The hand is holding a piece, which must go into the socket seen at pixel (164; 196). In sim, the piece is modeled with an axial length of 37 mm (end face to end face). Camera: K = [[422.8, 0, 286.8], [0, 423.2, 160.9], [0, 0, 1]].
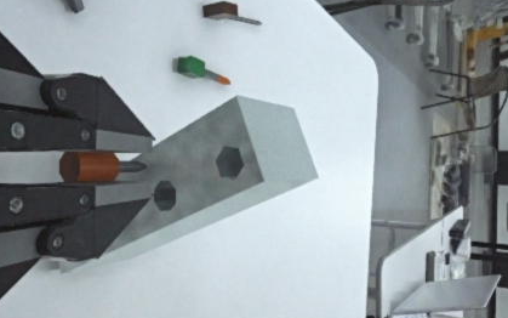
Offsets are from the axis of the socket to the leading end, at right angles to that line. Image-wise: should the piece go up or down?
Down
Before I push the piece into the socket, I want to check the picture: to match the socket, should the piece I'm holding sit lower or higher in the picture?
lower
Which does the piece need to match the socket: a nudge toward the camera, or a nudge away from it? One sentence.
It needs a nudge toward the camera.
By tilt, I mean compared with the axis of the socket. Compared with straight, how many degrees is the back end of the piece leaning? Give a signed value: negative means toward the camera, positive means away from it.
-3.4°
